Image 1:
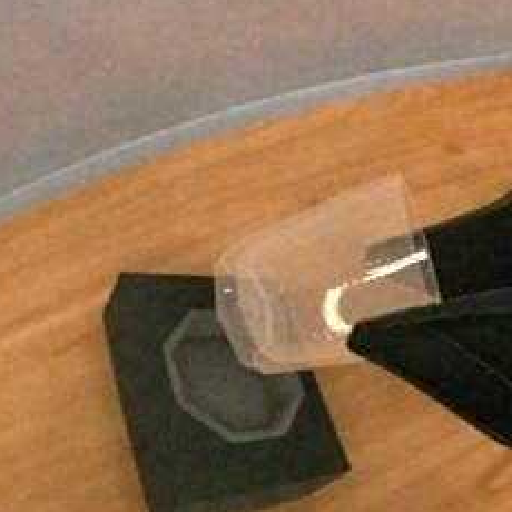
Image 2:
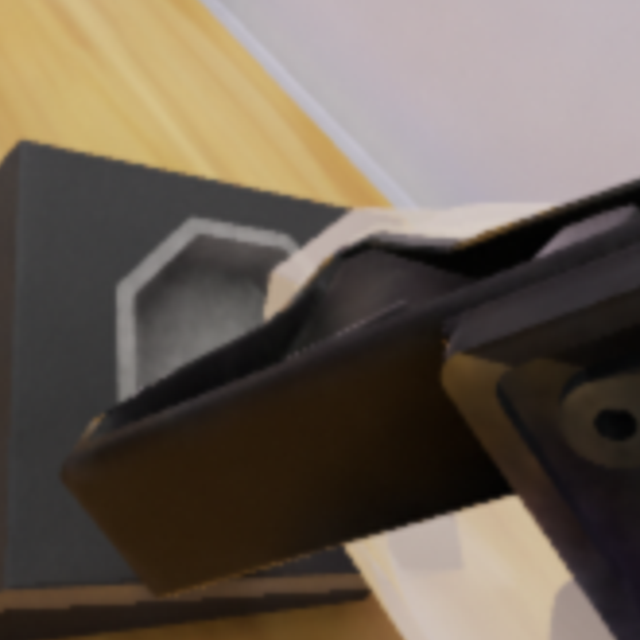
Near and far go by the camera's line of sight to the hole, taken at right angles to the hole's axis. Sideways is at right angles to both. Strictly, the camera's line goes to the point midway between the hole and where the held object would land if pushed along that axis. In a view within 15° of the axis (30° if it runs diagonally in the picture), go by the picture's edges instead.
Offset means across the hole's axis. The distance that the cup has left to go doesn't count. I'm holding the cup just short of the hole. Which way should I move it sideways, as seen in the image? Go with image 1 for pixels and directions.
Right.

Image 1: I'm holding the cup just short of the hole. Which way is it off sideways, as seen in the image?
Left.

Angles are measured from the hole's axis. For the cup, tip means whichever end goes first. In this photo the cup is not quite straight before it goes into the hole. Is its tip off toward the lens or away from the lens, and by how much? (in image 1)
Toward the lens, 16°

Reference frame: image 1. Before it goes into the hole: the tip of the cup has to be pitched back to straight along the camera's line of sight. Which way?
Away from the lens

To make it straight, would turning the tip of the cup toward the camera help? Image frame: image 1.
No

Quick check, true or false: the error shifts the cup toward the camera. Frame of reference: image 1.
False

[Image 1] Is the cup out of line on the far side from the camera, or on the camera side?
On the far side from the camera, 13.6 mm.

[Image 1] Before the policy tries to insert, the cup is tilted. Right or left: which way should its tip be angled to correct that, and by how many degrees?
Right, 31 degrees

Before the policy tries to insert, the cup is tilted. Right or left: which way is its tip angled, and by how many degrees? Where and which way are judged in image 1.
Left, 31 degrees

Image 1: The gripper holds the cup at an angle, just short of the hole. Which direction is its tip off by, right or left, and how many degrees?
Left, 31 degrees
